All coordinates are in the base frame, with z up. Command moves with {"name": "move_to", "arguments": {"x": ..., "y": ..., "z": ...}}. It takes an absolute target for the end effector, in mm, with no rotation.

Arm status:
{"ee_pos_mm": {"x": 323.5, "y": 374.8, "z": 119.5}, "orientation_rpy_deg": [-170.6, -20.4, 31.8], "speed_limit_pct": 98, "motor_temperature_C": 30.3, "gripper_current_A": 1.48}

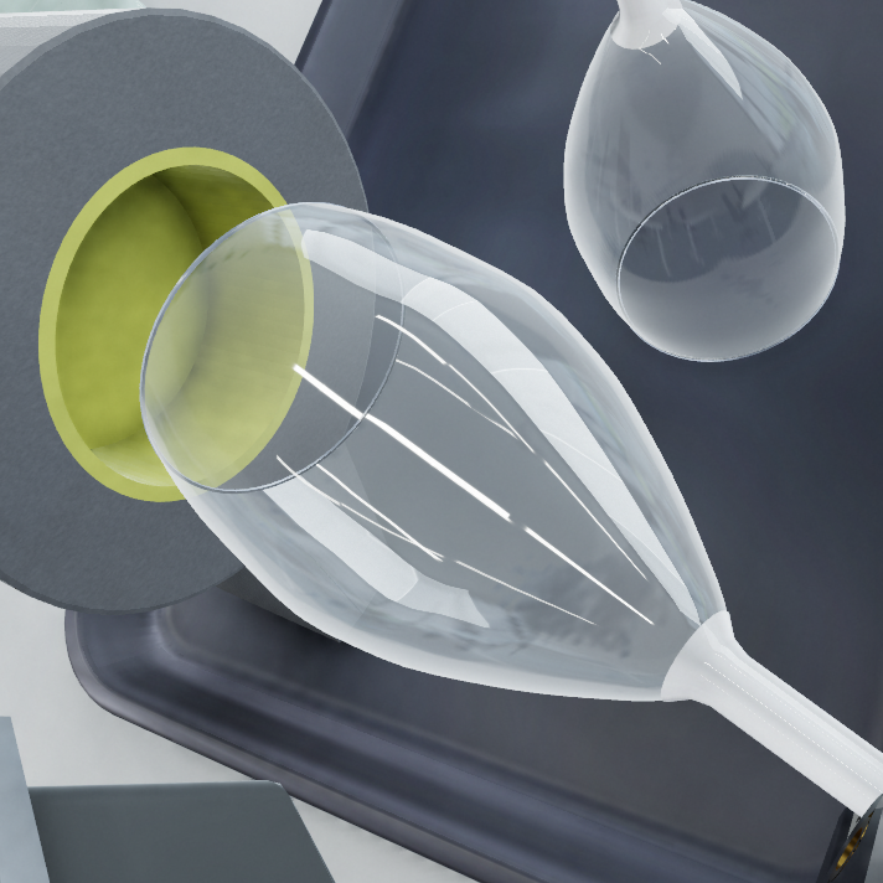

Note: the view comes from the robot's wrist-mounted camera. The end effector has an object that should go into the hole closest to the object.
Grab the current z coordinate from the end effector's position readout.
119.5 mm
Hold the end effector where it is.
{"name": "move_to", "arguments": {"x": 323.5, "y": 374.8, "z": 119.5}}
